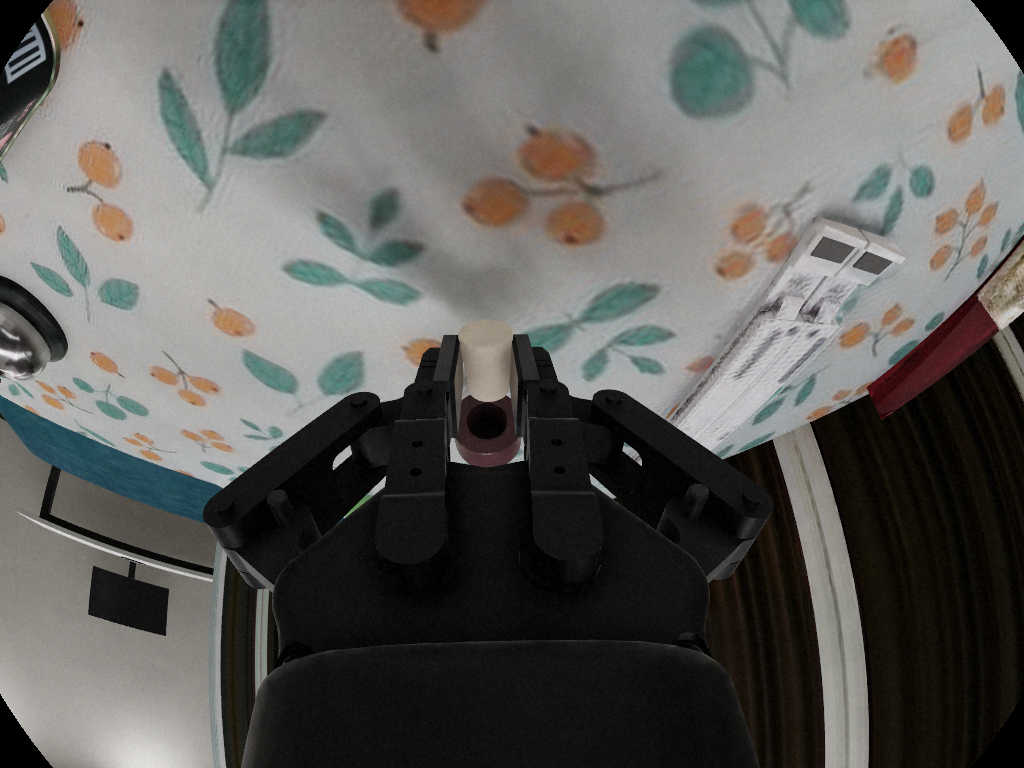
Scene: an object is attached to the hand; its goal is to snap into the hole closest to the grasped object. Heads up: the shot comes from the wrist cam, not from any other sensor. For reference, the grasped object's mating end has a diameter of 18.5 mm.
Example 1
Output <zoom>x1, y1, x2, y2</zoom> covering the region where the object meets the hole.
<zoom>440, 290, 620, 470</zoom>
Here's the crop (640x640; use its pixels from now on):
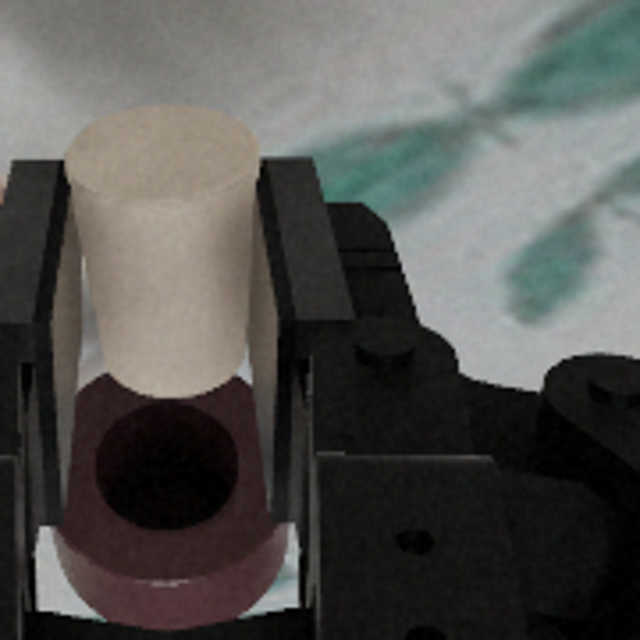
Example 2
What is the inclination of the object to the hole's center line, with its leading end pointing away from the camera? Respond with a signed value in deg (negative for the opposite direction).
-20.6
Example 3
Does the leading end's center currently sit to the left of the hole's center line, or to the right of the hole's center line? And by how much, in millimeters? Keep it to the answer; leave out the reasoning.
right, 2 mm
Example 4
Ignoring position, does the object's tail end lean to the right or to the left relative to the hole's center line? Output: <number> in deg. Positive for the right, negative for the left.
-0.3
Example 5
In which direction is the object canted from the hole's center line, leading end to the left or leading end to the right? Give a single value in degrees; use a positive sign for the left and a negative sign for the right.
-0.3
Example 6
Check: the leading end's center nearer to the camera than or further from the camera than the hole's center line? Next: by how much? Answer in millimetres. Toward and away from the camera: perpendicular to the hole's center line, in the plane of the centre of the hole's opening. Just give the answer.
nearer, 5 mm
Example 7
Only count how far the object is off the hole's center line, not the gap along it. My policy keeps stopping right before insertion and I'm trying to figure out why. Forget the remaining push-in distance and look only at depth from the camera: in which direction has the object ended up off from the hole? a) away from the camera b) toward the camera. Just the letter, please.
b
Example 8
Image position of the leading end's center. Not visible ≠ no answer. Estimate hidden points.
(174, 355)
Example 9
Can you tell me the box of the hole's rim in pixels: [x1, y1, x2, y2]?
[95, 402, 238, 530]
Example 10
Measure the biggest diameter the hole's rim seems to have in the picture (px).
144 px
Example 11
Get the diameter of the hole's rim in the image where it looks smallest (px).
128 px
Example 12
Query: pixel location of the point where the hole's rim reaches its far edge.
(162, 402)
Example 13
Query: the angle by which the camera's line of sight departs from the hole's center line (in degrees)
27.1 degrees
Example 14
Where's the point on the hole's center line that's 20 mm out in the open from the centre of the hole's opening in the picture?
(161, 391)
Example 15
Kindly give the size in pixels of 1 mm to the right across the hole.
7.4
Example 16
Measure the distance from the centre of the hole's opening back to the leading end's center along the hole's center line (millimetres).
36 mm
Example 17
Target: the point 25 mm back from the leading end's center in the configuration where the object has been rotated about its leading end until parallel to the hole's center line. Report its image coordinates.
(167, 222)
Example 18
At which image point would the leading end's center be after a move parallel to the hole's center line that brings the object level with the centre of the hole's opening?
(182, 494)
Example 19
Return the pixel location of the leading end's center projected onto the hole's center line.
(156, 322)
